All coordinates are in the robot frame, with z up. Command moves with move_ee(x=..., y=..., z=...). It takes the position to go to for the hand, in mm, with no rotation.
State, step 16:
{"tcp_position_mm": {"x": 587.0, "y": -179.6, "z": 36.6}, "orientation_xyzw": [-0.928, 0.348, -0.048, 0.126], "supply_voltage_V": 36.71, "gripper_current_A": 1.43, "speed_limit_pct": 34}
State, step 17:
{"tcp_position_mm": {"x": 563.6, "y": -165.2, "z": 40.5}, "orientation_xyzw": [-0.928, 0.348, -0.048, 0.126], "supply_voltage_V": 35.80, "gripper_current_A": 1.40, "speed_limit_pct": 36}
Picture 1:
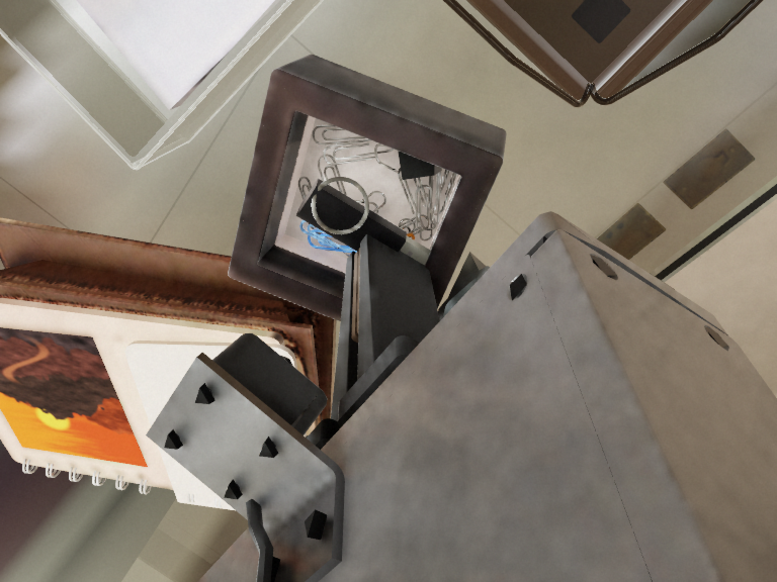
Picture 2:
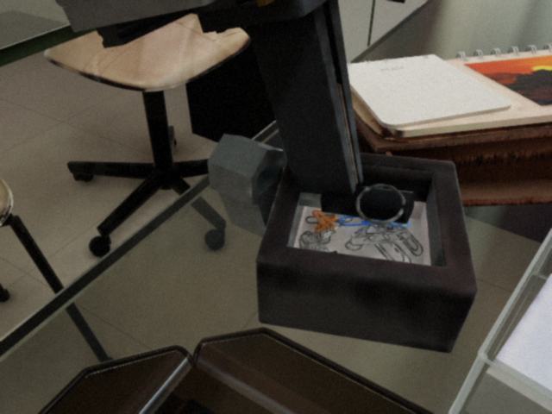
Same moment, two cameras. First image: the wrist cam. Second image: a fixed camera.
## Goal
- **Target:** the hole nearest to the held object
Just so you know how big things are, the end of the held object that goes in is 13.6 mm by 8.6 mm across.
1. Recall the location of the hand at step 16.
{"x": 587.0, "y": -179.6, "z": 36.6}

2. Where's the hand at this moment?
{"x": 563.6, "y": -165.2, "z": 40.5}

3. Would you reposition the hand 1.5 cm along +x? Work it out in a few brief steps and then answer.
Now at {"x": 563.6, "y": -165.2, "z": 40.5}
Move by {"x": 15.0, "y": 0.0, "z": 0.0}
x: 563.6 + 15.0 = 578.6
y: -165.2 + 0.0 = -165.2
z: 40.5 + 0.0 = 40.5
=> move_ee(x=578.6, y=-165.2, z=40.5)
